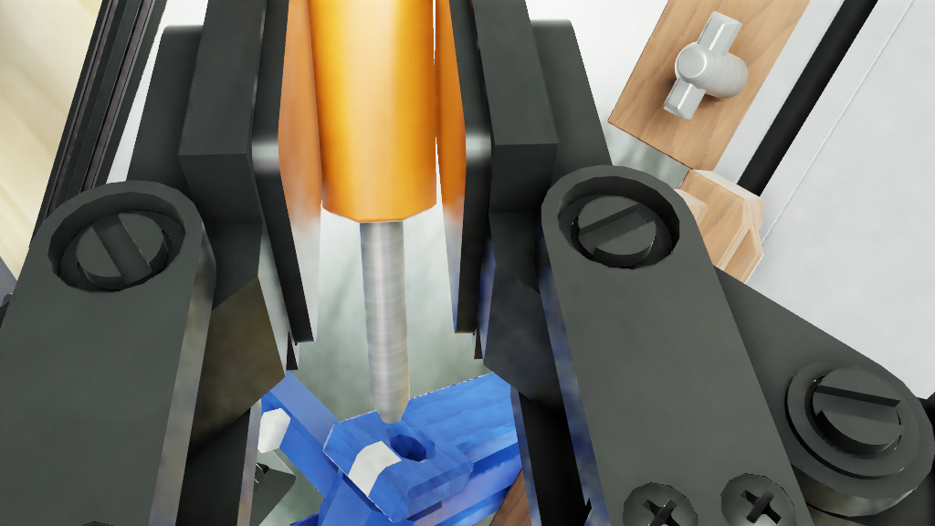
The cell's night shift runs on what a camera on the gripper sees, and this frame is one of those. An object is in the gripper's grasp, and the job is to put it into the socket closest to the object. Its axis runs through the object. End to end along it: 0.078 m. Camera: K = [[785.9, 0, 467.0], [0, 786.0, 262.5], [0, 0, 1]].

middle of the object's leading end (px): (391, 419)
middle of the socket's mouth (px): (410, 443)
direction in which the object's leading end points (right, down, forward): [0.00, 0.91, 0.42]
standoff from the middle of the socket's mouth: 8 mm
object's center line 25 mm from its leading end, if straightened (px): (455, 284)
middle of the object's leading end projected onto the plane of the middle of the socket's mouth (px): (372, 459)
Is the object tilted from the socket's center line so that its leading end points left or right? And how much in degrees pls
23° right
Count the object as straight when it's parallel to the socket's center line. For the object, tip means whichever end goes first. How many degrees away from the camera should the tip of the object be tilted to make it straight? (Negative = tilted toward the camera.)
-7°
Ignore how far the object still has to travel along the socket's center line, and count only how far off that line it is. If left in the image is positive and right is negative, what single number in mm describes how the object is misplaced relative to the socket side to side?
+4 mm
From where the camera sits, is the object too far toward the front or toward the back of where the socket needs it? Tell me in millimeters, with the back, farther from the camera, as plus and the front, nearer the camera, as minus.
-9 mm
